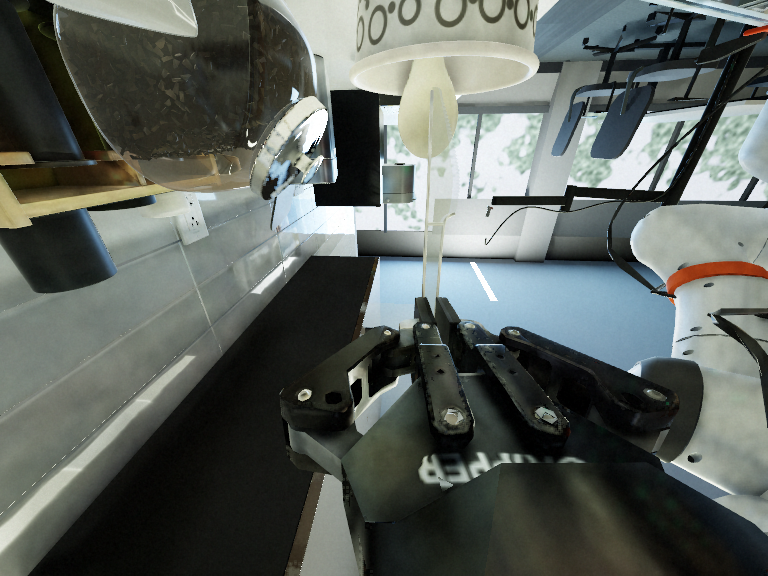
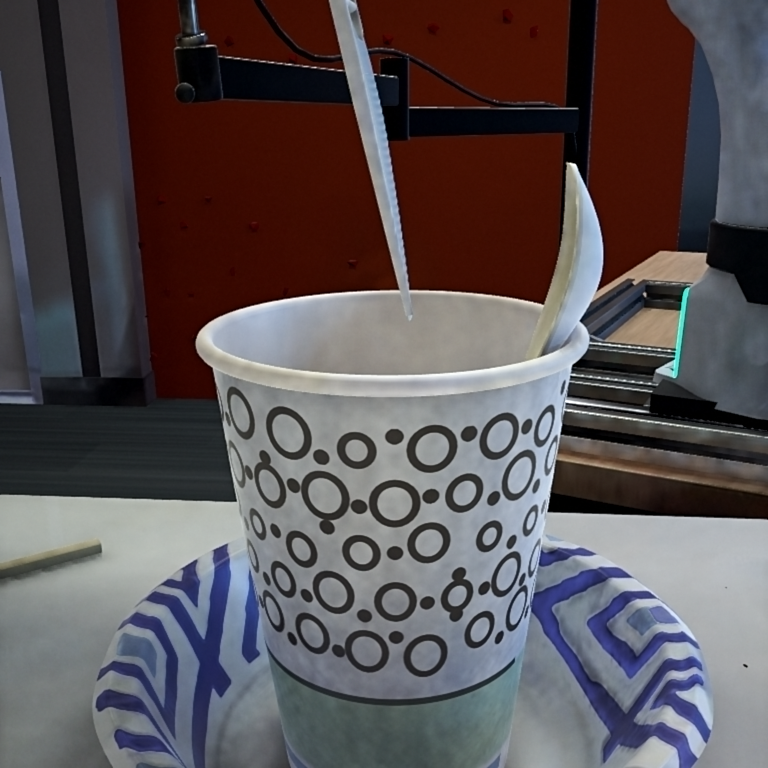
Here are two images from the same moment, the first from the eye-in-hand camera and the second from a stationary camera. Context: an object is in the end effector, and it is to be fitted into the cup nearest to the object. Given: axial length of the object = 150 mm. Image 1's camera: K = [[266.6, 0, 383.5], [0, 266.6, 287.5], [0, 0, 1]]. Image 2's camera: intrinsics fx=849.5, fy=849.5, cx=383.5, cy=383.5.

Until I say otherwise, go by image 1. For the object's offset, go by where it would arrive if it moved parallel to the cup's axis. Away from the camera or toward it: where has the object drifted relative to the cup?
Away from it
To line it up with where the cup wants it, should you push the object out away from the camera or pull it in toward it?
Pull in
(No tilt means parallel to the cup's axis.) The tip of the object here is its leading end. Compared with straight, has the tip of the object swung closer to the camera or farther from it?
farther
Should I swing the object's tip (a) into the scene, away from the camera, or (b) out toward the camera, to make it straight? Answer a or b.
b
